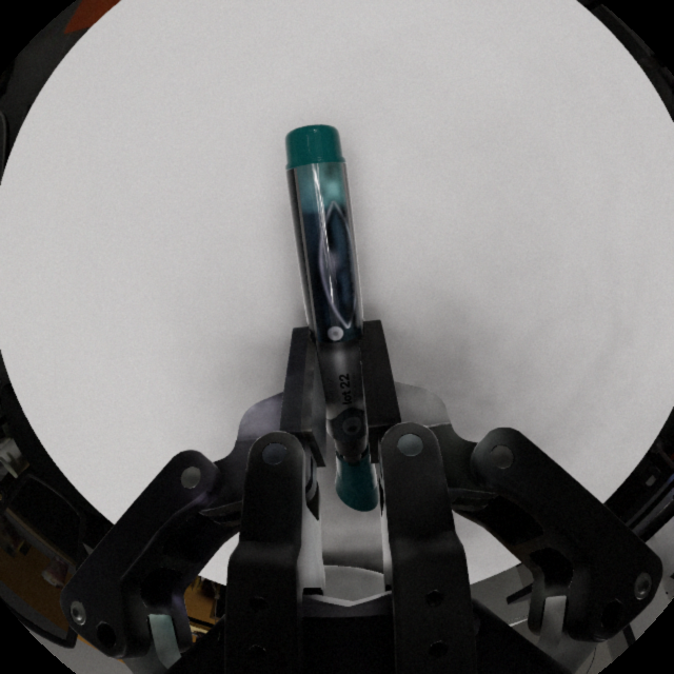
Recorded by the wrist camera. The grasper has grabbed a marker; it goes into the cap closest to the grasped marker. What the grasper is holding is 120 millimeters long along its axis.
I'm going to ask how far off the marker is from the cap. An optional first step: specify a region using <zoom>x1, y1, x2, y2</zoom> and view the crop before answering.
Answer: <zoom>300, 390, 420, 510</zoom>
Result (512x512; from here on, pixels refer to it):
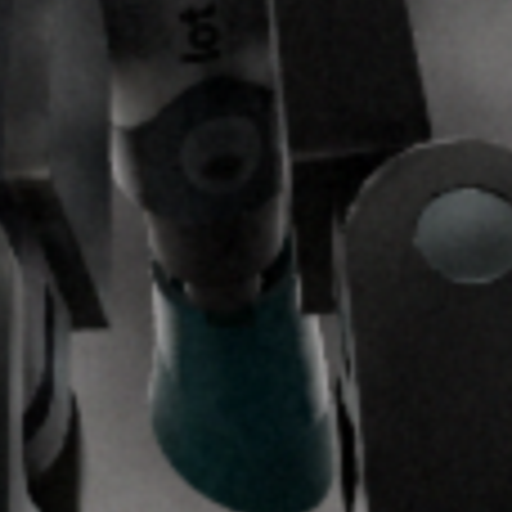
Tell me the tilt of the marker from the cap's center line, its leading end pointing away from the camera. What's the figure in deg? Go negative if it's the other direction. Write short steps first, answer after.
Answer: If it were straight, the marker would be seen about 42° from end-on
It's seen about 37° from end-on
Its back end leans 42 - 37 = 5° towards the camera, so its leading end points away from the camera
Answer: 5
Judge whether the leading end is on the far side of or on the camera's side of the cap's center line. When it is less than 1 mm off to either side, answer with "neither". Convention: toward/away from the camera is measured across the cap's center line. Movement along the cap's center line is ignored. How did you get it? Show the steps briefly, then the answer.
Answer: Leading end at (236, 318), cap at (227, 257)
Gap along the axis ≈ 0.8 mm
Pushed straight in, it lands at (236, 323)
Its miss has a component of 67.5 px towards the camera
Scale that way ≈ 6.95 px/mm
Offset = 67.5 / 6.95 = 9.7 mm
Answer: camera's side
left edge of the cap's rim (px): (163, 266)
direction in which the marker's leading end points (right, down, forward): [0.11, 0.88, 0.46]
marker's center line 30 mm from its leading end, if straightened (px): (199, 86)
